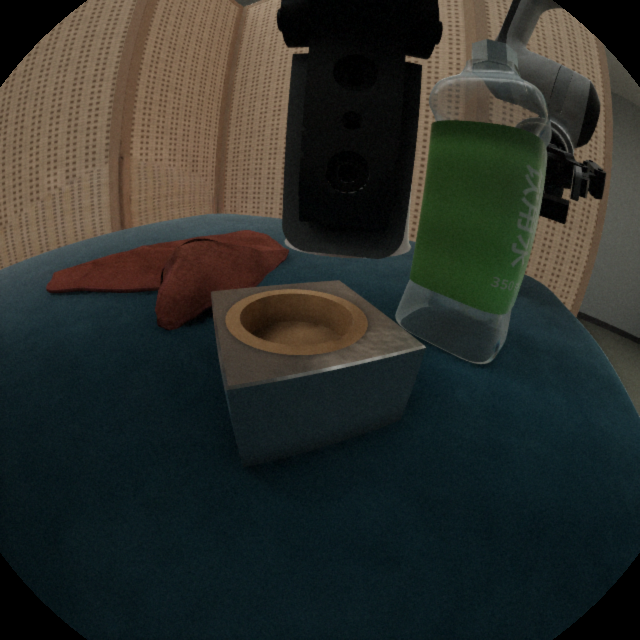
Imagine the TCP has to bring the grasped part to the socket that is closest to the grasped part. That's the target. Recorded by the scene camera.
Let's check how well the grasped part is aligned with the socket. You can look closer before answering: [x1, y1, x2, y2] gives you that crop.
[150, 130, 520, 500]
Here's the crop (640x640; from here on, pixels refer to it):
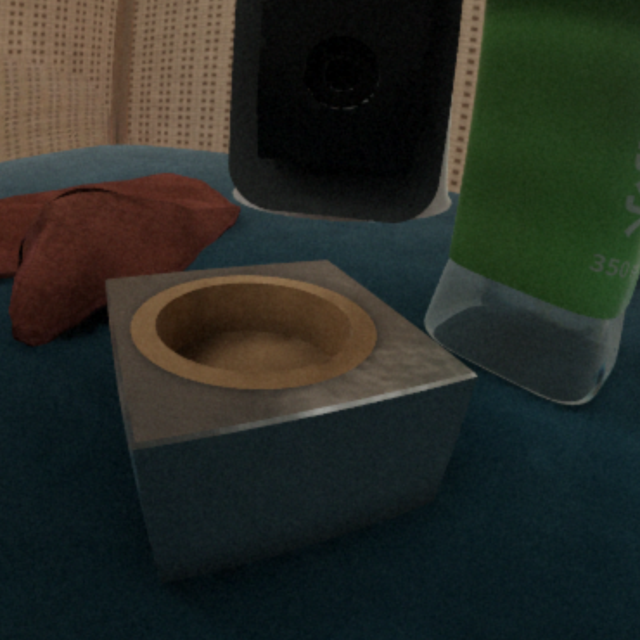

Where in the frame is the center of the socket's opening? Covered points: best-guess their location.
x=254, y=319

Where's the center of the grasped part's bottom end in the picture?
x=342, y=190

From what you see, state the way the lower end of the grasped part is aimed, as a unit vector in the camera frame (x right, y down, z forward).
[0.00, 0.86, 0.50]

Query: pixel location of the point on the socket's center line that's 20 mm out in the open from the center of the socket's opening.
x=260, y=204

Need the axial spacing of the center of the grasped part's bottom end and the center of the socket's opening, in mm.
23.6 mm

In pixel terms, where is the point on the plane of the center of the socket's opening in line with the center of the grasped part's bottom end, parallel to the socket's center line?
x=326, y=329

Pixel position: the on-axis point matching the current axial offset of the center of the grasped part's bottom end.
x=261, y=181

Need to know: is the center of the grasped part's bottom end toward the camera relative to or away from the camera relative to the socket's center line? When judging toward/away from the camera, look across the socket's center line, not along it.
toward

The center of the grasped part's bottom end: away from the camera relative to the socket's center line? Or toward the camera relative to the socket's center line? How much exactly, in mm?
toward, 1.4 mm

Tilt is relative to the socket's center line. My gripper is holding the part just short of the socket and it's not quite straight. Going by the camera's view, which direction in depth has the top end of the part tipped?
Toward the camera

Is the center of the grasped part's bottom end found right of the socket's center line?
yes

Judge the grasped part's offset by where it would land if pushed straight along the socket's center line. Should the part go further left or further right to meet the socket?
left
